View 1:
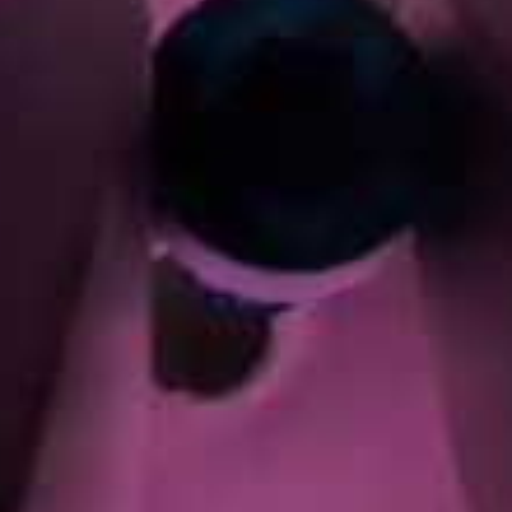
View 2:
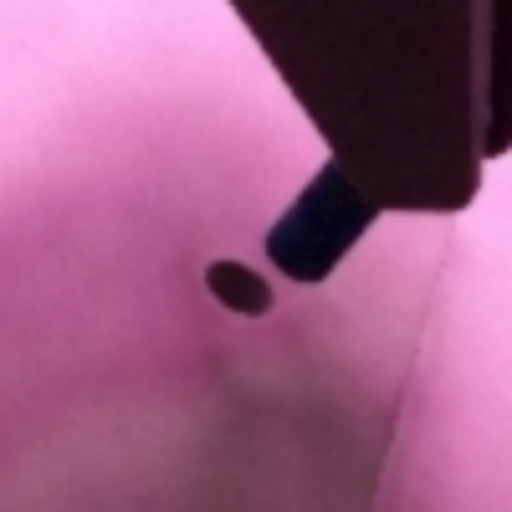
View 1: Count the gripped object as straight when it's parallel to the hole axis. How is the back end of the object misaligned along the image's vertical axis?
Tilted up
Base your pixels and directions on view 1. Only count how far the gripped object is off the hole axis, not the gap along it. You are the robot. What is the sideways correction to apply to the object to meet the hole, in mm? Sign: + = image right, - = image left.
-2.5 mm
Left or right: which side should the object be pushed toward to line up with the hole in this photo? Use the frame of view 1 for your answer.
left
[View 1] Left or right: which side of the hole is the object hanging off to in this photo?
right
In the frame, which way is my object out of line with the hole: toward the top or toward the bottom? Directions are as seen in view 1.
top
